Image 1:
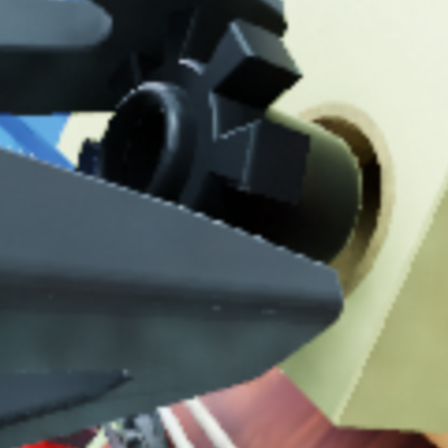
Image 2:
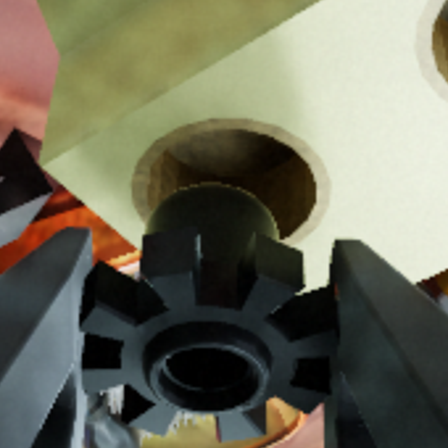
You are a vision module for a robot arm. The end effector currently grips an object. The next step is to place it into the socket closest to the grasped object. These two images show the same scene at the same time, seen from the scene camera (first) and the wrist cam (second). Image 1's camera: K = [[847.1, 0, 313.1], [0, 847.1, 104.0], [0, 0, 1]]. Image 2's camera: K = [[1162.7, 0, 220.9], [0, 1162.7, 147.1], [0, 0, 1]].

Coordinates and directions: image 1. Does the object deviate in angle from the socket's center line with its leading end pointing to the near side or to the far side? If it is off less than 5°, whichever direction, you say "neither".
neither
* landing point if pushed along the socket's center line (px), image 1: [333, 211]
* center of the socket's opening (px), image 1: [312, 205]
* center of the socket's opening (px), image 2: [230, 193]
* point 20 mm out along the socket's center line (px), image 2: [227, 344]
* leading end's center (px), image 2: [211, 226]
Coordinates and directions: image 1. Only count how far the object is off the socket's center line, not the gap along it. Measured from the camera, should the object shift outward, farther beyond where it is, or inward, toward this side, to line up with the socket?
Outward
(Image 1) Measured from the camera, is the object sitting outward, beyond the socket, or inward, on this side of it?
Inward
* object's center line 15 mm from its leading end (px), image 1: [181, 167]
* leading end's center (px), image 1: [313, 205]
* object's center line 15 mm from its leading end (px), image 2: [207, 338]
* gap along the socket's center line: 2.6 mm
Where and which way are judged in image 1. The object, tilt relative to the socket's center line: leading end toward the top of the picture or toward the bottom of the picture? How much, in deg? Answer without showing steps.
0°
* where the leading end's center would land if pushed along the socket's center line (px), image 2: [212, 208]
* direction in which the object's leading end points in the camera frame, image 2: [0.02, -0.66, 0.75]
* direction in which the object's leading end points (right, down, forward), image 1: [0.72, 0.28, 0.63]
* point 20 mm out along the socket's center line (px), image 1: [139, 154]
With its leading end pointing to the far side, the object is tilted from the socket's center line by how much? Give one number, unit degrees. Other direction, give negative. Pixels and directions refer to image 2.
1
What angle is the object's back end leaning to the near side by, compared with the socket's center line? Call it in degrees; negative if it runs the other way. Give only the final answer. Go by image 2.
1
